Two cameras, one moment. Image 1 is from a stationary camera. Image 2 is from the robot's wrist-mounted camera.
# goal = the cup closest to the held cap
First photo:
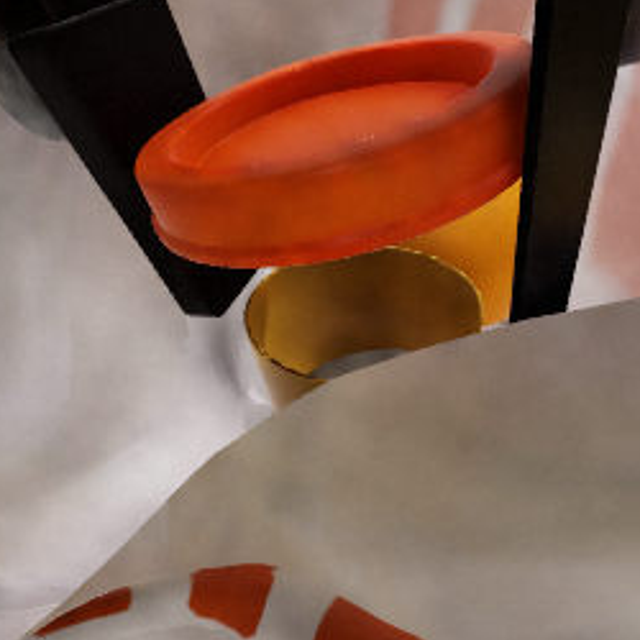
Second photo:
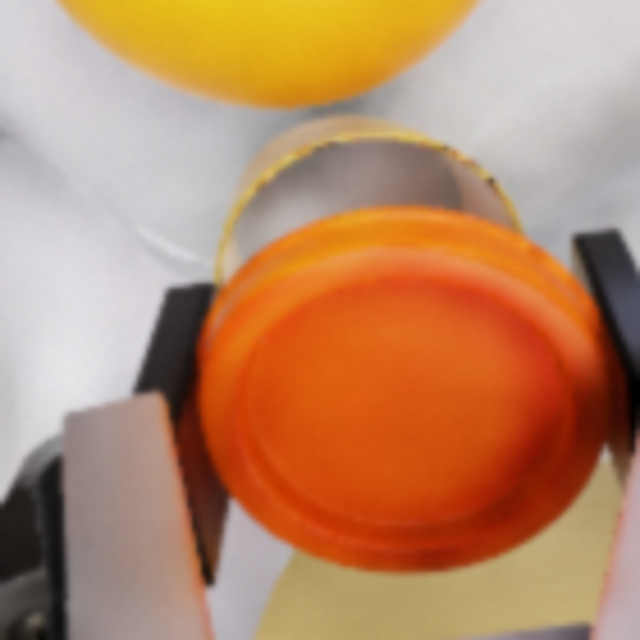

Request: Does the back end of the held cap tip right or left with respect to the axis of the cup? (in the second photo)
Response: left
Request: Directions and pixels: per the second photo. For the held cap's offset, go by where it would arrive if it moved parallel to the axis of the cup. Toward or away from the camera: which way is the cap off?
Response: Away from the camera
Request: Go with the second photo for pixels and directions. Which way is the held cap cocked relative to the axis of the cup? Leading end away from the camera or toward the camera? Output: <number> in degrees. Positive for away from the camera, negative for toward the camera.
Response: -2
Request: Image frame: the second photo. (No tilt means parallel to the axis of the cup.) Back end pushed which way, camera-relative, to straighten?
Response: Toward the camera.
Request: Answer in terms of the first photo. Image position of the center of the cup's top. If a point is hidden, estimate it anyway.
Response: [363, 302]
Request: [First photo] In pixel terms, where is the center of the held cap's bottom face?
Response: [340, 165]
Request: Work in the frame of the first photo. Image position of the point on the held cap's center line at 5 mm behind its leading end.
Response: [329, 121]
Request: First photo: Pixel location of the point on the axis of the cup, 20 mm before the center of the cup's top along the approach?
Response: [356, 185]
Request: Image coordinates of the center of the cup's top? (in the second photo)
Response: [377, 278]
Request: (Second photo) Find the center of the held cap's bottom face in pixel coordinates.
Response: [406, 385]
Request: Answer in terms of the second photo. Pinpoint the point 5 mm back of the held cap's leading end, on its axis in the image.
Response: [406, 408]
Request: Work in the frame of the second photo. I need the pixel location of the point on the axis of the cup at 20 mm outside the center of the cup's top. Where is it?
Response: [398, 338]
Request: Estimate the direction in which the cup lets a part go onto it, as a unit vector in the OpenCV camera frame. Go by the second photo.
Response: [-0.19, -0.35, 0.92]
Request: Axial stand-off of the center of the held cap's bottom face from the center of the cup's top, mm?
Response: 24 mm
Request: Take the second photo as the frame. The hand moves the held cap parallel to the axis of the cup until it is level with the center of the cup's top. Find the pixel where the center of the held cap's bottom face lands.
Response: [379, 307]
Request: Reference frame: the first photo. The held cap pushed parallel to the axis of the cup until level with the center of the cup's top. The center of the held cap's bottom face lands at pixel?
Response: [353, 316]
